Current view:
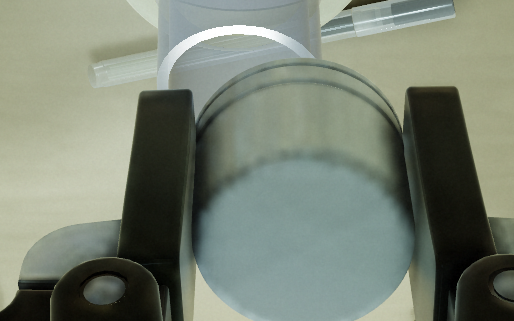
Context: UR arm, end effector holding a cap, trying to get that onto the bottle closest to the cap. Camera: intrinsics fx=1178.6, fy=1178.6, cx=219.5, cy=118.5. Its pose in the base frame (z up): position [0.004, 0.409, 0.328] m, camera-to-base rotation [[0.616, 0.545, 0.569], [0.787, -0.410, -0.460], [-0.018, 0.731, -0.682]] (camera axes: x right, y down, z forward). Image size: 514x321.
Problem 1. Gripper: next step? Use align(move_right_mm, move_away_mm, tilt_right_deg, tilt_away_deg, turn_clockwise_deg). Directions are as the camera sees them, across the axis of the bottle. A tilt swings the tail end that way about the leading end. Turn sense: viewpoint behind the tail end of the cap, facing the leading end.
align(-7.9, -6.3, 0, 18, 0)
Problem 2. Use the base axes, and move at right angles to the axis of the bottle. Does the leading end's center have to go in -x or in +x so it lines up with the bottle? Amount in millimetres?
10 mm -x
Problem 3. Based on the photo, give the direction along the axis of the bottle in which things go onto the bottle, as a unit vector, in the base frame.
[0.00, 0.00, -1.00]
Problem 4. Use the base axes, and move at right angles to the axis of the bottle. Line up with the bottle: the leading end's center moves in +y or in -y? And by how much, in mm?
3 mm -y
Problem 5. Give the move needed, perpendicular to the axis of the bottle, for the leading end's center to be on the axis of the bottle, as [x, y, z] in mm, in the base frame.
[-9.7, -2.7, 0.0]
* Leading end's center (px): [295, 150]
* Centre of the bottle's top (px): [241, 87]
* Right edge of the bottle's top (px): [326, 86]
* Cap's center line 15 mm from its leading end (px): [297, 206]
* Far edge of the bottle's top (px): [243, 144]
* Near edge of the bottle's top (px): [238, 24]
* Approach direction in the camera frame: [0.02, -0.73, 0.68]
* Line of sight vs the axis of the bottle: 45°
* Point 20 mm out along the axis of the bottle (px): [240, 192]
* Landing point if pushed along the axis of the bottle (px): [294, 116]
